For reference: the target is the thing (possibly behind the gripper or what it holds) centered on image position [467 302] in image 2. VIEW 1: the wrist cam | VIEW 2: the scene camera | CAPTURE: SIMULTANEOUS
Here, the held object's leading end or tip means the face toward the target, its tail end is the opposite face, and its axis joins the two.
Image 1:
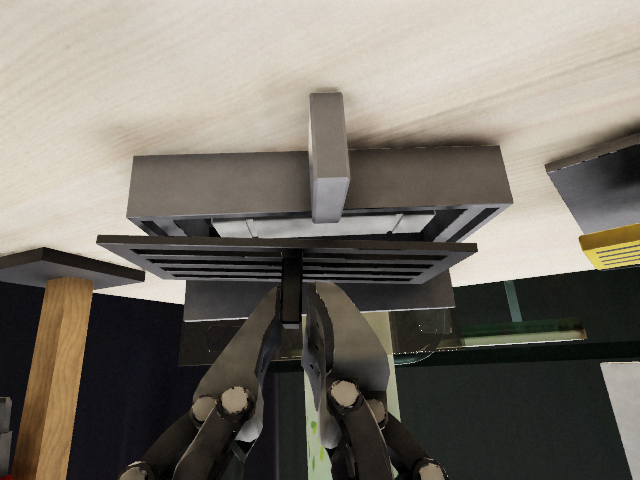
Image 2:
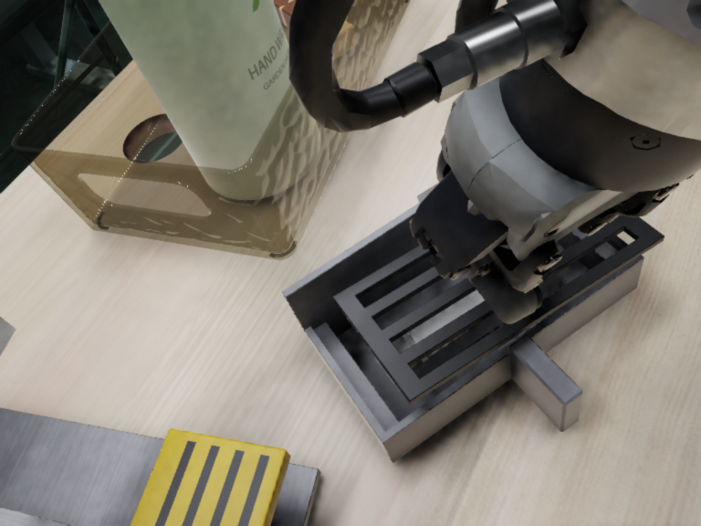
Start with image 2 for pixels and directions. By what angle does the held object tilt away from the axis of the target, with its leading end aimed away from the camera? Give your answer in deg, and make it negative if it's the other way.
-3

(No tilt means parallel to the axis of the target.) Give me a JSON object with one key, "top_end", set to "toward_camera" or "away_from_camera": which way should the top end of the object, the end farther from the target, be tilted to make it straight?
{"top_end": "toward_camera"}

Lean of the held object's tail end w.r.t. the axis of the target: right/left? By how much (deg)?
right, 3°

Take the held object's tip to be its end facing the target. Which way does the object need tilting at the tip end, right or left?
Right

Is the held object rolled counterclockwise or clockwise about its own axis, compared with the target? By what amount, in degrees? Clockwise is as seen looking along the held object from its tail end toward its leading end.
clockwise, 1°

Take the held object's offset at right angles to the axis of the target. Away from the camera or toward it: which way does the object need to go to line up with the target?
toward

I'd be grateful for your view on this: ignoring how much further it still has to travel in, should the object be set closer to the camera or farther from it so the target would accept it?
closer

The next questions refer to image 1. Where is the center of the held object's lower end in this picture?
x=293, y=260

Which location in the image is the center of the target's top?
x=324, y=228

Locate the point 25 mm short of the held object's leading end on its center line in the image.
x=291, y=320

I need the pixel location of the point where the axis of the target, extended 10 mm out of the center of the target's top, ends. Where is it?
x=325, y=250

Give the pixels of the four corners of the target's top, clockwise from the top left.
x=252, y=222, x=397, y=216, x=386, y=234, x=259, y=239

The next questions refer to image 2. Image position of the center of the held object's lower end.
x=495, y=271

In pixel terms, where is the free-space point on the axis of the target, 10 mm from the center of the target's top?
x=466, y=291

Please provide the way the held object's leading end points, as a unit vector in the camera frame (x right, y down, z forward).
[0.18, 0.61, 0.77]

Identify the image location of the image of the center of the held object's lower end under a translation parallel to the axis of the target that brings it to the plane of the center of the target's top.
x=496, y=289

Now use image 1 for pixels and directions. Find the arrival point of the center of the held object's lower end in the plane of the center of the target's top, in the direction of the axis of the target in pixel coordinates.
x=292, y=227

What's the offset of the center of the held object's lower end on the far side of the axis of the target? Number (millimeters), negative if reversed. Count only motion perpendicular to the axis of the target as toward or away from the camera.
-3

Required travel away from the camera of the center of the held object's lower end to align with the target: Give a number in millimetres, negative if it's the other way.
3
